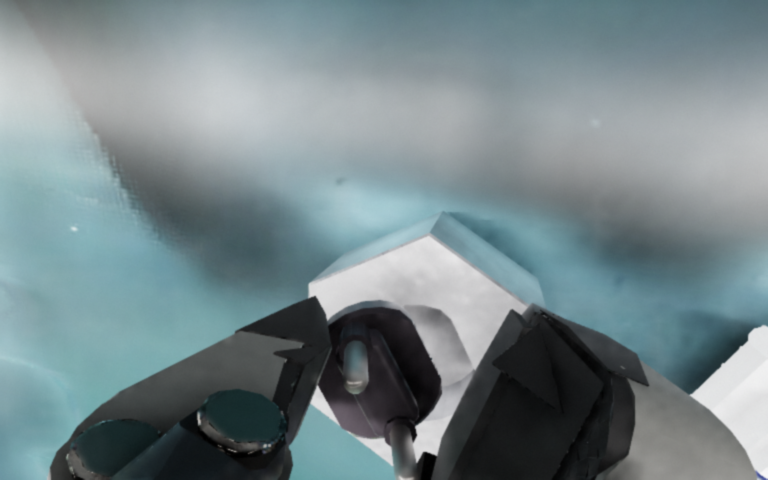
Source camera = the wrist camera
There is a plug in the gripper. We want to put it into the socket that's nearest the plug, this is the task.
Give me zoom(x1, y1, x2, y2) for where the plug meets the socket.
zoom(230, 160, 550, 480)
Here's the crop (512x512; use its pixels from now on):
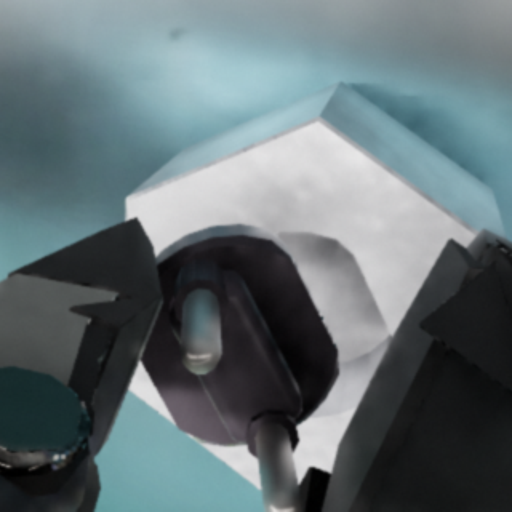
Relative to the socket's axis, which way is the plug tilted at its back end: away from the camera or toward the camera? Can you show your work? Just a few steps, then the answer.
Leading end at (232, 324)
20 mm back along its center line: (239, 399)
If it were straight, that would be at (188, 411)
The difference has a component of 27.0 px toward the camera
At about 7.62 px/mm, that's 27.0 / 7.62 = 3.5 mm
Its back end leans asin(3.5 / 20) = 10° that way, so its leading end points away from the camera
=> Toward
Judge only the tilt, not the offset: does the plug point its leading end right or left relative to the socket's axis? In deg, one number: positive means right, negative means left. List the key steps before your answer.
Leading end at (232, 324)
20 mm back along its center line: (239, 399)
If it were straight, that would be at (188, 411)
The difference has a component of 43.1 px right
At about 9.09 px/mm, that's 43.1 / 9.09 = 4.7 mm
Its back end leans asin(4.7 / 20) = 14° that way, so its leading end points left
=> -14
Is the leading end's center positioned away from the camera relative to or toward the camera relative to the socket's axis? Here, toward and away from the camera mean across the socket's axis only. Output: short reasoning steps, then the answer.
Leading end at (232, 324), socket at (298, 327)
Gap along the axis ≈ 20.0 mm
Pushed straight in, it lands at (263, 264)
Its miss has a component of 43.4 px toward the camera
Scale that way ≈ 5.45 px/mm
Offset = 43.4 / 5.45 = 8.0 mm
=> Toward
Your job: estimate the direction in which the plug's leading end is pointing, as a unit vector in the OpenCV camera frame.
[-0.06, -0.15, 0.99]
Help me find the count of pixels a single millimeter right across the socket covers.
6.1
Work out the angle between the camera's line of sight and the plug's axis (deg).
24°
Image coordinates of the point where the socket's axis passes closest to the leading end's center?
(275, 397)
